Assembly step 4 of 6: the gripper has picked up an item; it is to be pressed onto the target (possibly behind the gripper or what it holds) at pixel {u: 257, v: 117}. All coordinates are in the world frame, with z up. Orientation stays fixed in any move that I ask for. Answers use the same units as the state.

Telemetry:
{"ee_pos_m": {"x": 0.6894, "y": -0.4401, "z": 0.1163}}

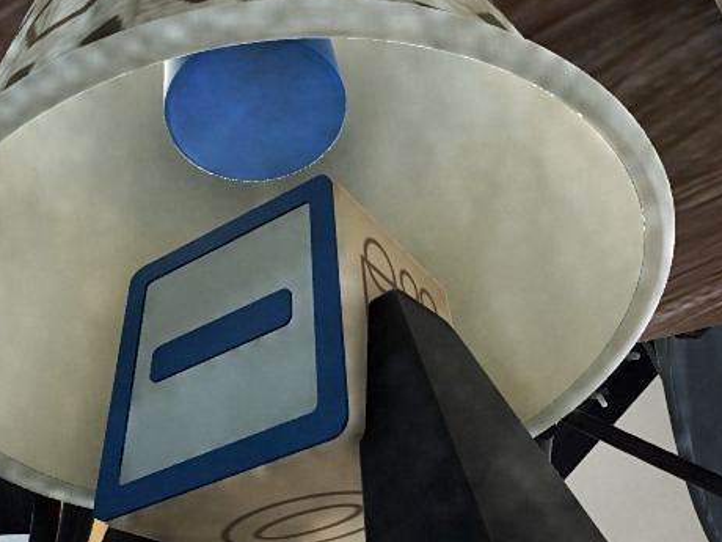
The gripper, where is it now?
{"x": 0.6894, "y": -0.4401, "z": 0.1163}
